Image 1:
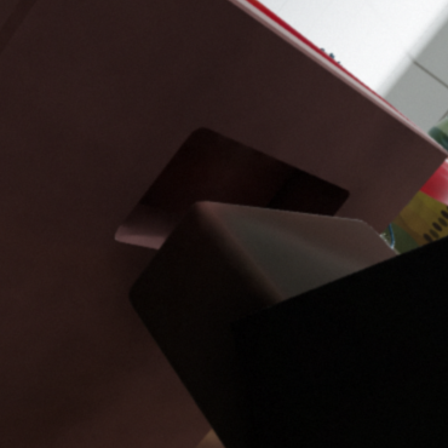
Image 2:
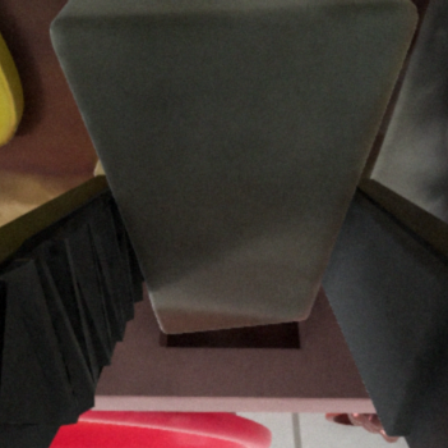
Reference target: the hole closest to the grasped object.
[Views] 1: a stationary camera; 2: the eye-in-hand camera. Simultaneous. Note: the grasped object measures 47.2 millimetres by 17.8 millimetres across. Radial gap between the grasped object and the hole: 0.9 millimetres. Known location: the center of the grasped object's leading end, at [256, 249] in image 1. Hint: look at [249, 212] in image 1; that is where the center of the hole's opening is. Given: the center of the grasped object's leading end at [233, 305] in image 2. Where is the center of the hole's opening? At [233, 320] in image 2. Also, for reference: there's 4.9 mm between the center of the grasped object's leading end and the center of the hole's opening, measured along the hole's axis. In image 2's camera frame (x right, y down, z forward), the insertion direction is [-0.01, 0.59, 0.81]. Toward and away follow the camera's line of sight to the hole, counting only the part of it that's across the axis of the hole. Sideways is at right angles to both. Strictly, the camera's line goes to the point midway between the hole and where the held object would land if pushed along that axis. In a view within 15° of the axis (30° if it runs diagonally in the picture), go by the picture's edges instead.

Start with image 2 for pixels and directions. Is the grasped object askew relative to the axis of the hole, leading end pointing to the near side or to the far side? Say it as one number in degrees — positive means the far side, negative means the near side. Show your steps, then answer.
Leading end at [233, 305]
50 mm back along its center line: [232, 186]
If it were straight, that would be at [230, 194]
The difference has a component of 8.3 px to the far side
At about 3.27 px/mm, that's 8.3 / 3.27 = 2.5 mm
Its back end leans asin(2.5 / 50) = 3° that way, so its leading end points to the near side
Answer: -3

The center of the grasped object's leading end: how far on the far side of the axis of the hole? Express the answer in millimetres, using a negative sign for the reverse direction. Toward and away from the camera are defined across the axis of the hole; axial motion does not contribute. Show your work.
Image 2: leading end at [233, 305], hole at [233, 320]
Image 1: leading end at [256, 249], hole at [249, 212]
Let g be the gap along the axis, d the offset away from image 2's camera, and s the offset to the right in image 2
s ≈ 0.1 mm
In image 2 it looks 4.9 mm out along the axis: 0.42 g + 0.91 d = 4.9
In image 1 it looks 4.7 mm out along the axis: 0.88 g + 0.14 d - 0.46 s = 4.7
Solving: g = 4.9 mm, d = 3.1 mm
Answer: 3.1

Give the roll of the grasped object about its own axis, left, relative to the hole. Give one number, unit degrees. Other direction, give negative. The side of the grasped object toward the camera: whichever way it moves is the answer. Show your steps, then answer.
Across its leading end, its midline runs from [163, 311] to [300, 298]
Matched to the hole, that would run from [164, 304] to [301, 306]
So it's rolled about 7° right
Answer: -7

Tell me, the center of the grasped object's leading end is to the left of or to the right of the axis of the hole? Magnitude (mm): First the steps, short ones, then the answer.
Leading end at [233, 305], hole at [233, 320]
Gap along the axis ≈ 4.9 mm
Pushed straight in, it lands at [233, 311]
Its miss has a component of 0.4 px right
Scale that way ≈ 2.9 px/mm
Offset = 0.4 / 2.9 = 0.1 mm
Answer: 0.1 mm right
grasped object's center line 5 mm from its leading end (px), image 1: [275, 272]
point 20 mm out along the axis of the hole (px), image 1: [335, 304]
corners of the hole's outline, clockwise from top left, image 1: [197, 123], [353, 192], [284, 274], [109, 239]
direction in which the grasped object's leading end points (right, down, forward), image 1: [-0.53, -0.64, 0.56]
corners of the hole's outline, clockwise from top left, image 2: [165, 293], [301, 295], [308, 349], [157, 347]
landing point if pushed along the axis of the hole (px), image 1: [236, 228]

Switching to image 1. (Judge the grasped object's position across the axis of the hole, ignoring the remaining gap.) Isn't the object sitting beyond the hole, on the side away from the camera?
Yes

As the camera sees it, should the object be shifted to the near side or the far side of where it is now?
the near side

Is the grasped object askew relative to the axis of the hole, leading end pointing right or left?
right
